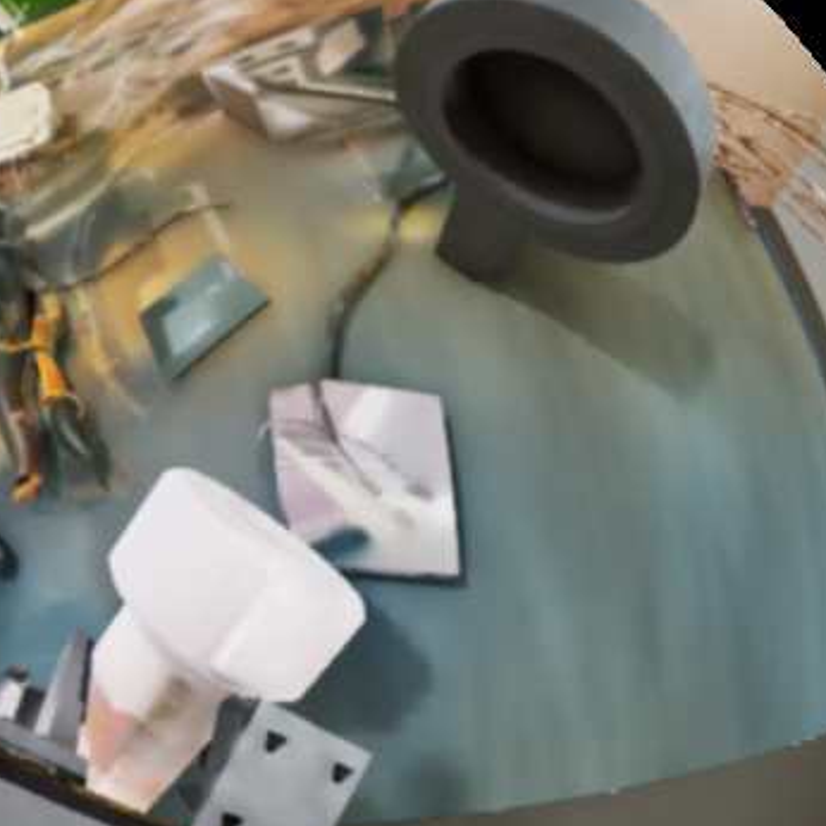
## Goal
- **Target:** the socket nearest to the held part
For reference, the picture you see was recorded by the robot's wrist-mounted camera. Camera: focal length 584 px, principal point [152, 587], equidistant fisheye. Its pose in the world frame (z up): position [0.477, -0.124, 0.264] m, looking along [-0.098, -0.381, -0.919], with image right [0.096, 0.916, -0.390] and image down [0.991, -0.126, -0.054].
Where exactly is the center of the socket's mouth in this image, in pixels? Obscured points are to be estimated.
[539, 141]
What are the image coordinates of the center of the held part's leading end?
[273, 533]
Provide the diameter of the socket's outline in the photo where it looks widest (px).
227
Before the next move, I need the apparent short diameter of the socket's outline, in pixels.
138
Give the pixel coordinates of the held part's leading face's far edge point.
[280, 524]
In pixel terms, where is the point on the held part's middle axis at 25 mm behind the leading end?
[224, 599]
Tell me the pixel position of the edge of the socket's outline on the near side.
[579, 76]
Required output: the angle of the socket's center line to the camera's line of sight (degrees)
44
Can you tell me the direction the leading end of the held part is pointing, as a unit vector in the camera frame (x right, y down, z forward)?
[0.55, -0.78, -0.31]
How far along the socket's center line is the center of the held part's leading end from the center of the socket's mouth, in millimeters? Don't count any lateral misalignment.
163.3 mm
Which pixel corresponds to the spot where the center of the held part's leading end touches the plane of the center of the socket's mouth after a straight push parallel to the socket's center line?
[525, 167]
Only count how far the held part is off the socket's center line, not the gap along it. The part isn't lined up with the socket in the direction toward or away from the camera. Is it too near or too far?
Too far
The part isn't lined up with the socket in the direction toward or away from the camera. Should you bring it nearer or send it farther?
Nearer
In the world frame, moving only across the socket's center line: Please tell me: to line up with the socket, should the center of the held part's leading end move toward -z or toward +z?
+z
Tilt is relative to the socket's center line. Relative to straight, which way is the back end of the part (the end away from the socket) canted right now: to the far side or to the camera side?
Far side
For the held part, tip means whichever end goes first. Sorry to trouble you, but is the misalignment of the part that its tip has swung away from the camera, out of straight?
No
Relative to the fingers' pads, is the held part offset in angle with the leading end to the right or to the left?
Right
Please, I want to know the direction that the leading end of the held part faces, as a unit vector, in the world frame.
[-0.69, 0.72, 0.11]
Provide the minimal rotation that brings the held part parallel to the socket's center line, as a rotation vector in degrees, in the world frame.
[-5, -5, 2]
